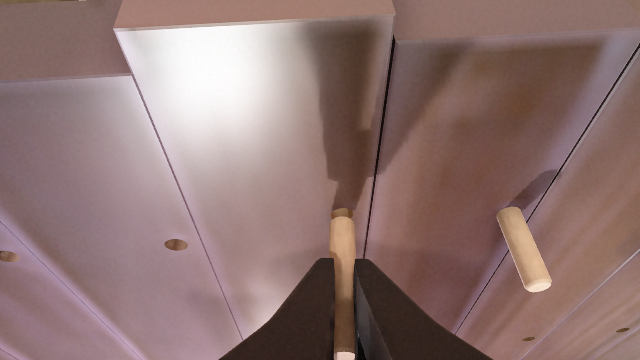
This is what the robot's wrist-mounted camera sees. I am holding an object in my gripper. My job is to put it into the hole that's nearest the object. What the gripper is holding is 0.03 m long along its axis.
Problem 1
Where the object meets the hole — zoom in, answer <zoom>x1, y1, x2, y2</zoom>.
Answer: <zoom>280, 170, 460, 350</zoom>
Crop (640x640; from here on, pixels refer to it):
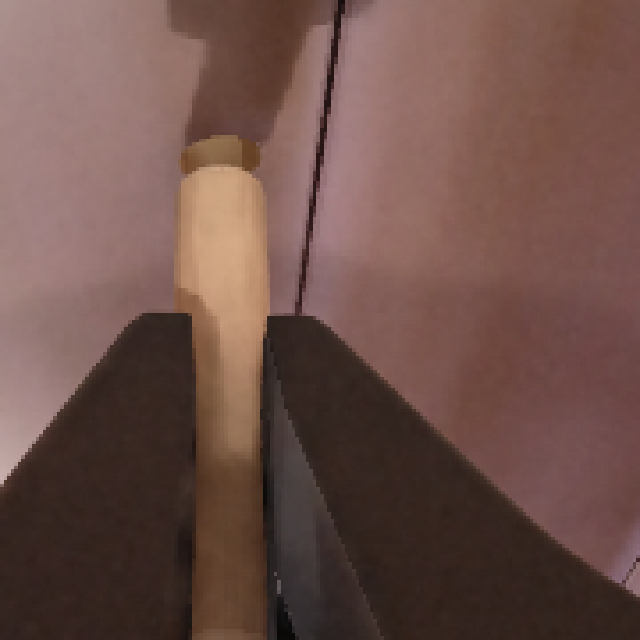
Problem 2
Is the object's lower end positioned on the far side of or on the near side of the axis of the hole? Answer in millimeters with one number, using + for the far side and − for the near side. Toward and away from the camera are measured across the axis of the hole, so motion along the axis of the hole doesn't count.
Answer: -0.6
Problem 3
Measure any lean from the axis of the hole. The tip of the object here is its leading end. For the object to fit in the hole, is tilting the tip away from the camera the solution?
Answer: No
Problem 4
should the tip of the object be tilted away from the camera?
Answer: no
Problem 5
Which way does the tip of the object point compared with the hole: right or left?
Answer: Right
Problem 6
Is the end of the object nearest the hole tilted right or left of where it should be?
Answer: right
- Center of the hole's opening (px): (220, 159)
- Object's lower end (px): (220, 186)
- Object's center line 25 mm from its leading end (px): (225, 569)
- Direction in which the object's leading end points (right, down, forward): [0.02, -0.75, 0.66]
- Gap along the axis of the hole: 2.4 mm
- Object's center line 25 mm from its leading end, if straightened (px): (272, 576)
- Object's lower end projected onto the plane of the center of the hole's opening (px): (215, 155)
